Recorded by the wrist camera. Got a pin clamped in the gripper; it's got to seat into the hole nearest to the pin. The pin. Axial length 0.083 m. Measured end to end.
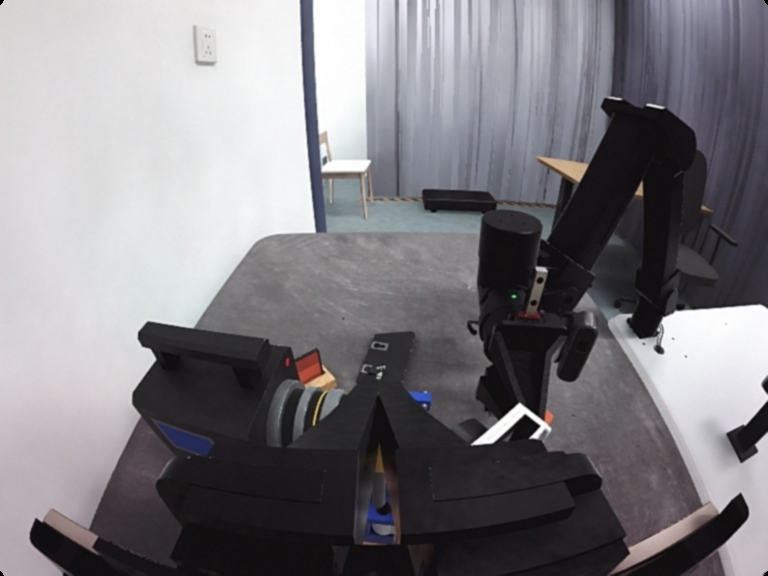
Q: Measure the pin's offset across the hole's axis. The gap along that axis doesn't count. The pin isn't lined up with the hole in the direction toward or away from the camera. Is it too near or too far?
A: Too near
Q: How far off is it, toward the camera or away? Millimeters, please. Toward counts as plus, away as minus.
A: +1.7 mm
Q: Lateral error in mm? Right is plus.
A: -2.6 mm
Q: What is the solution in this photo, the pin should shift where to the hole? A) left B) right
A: B
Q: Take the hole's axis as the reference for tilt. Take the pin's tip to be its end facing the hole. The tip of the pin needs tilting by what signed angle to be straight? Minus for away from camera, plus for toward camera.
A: -6°
